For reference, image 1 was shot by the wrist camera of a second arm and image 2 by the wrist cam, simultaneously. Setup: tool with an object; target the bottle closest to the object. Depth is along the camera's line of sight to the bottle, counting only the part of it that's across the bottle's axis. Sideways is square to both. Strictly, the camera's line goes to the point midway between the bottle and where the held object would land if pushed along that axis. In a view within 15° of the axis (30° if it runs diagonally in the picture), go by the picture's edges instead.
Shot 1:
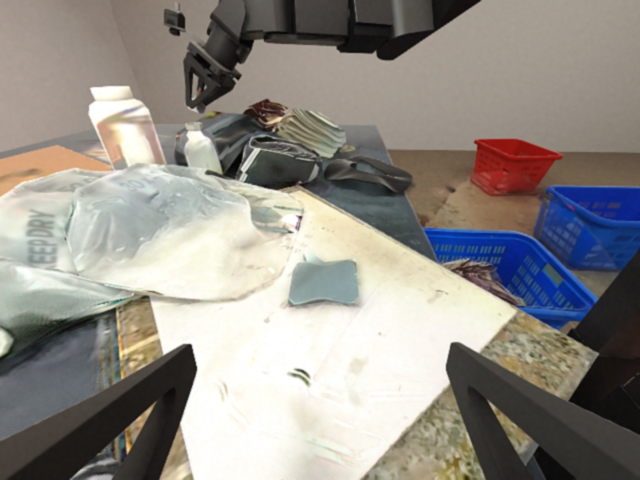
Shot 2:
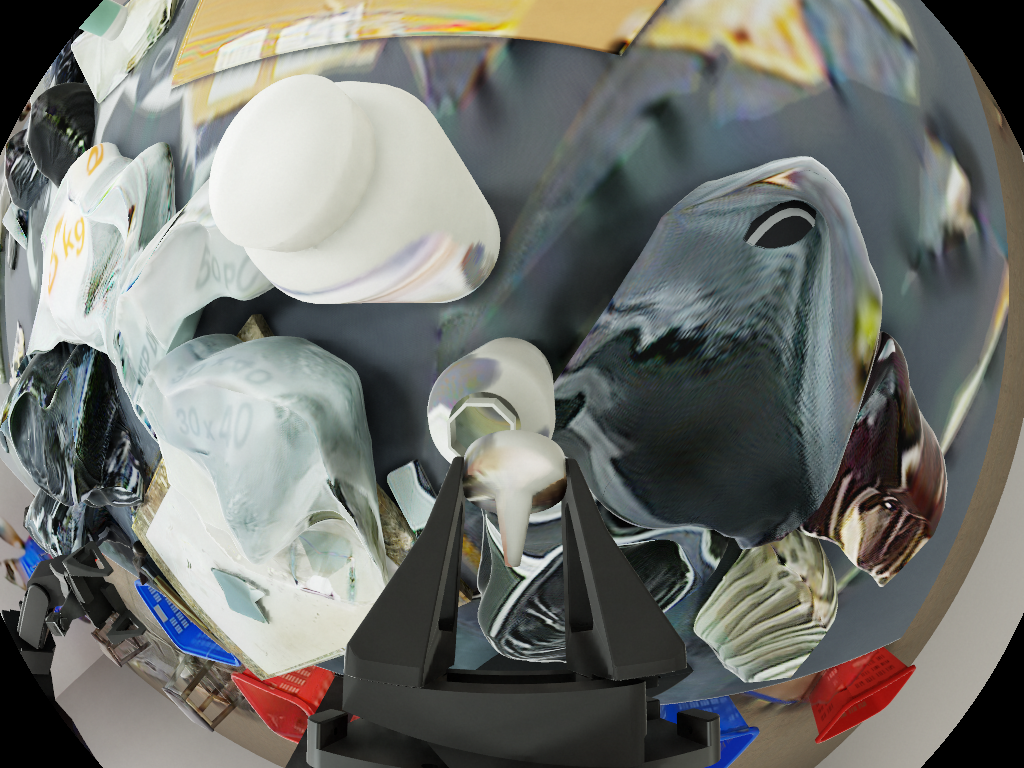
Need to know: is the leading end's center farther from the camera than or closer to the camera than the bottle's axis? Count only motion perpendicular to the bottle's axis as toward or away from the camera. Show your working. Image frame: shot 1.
Shot 1: leading end at [194, 108], bottle at [193, 123]
Shot 2: leading end at [514, 461], bottle at [480, 436]
Let g be the gap along the axis, d the offset away from shot 1's camera, and s the offset to the right in shot 1
s ≈ 8.1 mm
In shot 1 it looks 26.7 mm out along the axis: 0.99 g + 0.15 d = 26.7
In shot 2 it looks 2.7 mm out along the axis: 0.37 g - 0.74 d + 0.56 s = 2.7
Solving: g = 24.7 mm, d = 14.8 mm
=> Farther

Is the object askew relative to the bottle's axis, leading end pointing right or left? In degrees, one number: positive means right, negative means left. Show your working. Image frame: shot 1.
Leading end at [194, 108]
30 mm back along its center line: [198, 94]
If it were straight, that would be at [190, 91]
The difference has a component of 7.9 px right
At about 0.55 px/mm, that's 7.9 / 0.55 = 14.4 mm
Its back end leans asin(14.4 / 30) = 29° that way, so its leading end points left
=> -29
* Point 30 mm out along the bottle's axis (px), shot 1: [189, 106]
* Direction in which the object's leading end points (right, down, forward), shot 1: [-0.50, 0.74, 0.45]
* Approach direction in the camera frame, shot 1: [0.01, 0.83, 0.55]
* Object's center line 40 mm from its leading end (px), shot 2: [512, 562]
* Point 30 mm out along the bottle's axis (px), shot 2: [466, 463]
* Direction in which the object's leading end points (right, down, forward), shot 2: [0.02, -0.67, 0.74]
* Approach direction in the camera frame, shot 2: [0.09, -0.20, 0.98]
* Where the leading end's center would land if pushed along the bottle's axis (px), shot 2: [519, 438]
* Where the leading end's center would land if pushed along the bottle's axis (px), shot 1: [197, 122]

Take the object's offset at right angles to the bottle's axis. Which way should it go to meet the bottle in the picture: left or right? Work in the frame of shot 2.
Left

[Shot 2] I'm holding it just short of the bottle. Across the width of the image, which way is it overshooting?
To the right.

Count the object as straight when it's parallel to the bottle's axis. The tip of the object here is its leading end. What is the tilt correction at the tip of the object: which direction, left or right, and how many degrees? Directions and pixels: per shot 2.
Right, 12°
